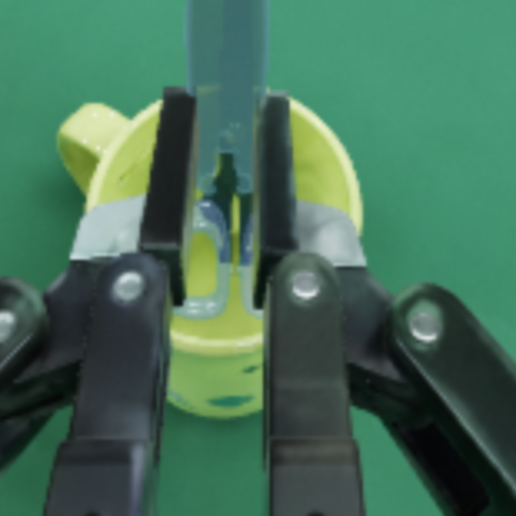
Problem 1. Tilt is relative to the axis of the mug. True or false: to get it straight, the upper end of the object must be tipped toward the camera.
False
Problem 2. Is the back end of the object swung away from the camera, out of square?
No
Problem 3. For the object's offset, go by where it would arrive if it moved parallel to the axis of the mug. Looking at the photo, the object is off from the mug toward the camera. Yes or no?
Yes
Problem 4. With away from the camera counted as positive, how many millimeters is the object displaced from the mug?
-8.1 mm
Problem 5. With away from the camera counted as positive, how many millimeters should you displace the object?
8.1 mm
